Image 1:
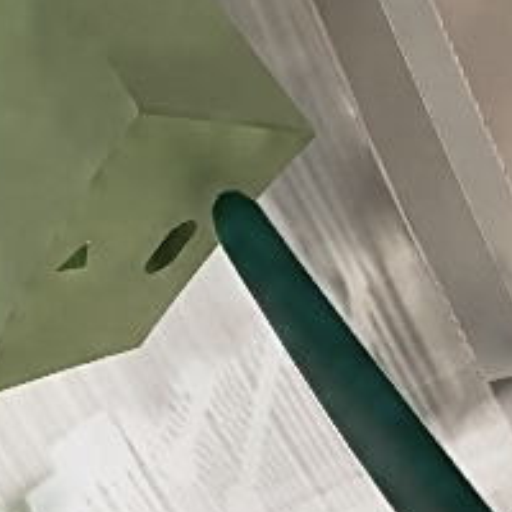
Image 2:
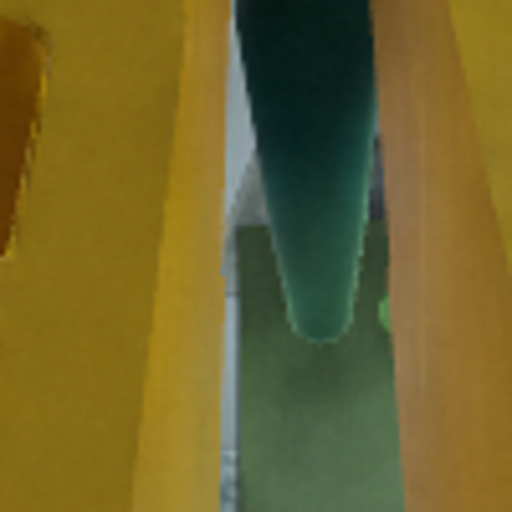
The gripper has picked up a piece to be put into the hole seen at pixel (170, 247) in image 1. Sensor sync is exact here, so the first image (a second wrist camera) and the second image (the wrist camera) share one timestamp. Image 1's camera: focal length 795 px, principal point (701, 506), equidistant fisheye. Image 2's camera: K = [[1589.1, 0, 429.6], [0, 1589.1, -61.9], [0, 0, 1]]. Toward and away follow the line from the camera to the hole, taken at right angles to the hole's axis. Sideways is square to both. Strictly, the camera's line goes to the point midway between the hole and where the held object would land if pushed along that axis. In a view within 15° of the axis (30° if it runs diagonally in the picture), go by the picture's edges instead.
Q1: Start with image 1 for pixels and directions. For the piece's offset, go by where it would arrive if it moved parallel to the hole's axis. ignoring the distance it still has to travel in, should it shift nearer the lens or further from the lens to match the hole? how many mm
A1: further from the lens, 6.2 mm
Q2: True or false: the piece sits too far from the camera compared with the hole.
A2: False
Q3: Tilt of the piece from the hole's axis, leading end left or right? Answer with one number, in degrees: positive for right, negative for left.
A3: 3
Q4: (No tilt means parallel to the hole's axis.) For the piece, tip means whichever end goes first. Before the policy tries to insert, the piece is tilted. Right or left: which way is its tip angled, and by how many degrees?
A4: Right, 3 degrees
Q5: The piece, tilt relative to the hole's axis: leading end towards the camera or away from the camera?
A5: Away
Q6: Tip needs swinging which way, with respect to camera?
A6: Toward the camera.
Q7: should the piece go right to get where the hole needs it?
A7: no
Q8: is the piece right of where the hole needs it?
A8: yes
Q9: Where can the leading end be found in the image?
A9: (223, 197)
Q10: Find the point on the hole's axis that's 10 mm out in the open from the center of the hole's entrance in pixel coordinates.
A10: (221, 318)
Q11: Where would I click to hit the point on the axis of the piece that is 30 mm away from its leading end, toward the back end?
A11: (391, 442)
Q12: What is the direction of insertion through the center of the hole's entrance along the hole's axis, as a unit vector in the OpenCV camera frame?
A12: [-0.61, -0.76, -0.25]
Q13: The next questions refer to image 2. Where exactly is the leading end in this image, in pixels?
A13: (321, 327)
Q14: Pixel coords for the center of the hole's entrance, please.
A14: (423, 311)
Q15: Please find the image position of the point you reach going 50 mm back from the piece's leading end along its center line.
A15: (310, 95)
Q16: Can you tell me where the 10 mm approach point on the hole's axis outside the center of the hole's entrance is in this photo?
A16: (426, 267)
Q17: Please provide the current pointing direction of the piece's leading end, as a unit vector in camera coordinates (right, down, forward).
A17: [-0.05, 0.50, 0.87]
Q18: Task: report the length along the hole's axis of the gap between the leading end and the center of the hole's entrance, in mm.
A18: 2.2 mm
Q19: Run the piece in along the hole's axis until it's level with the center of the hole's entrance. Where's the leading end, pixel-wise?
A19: (321, 336)
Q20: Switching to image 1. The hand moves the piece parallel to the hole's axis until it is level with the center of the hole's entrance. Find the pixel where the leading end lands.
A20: (212, 182)
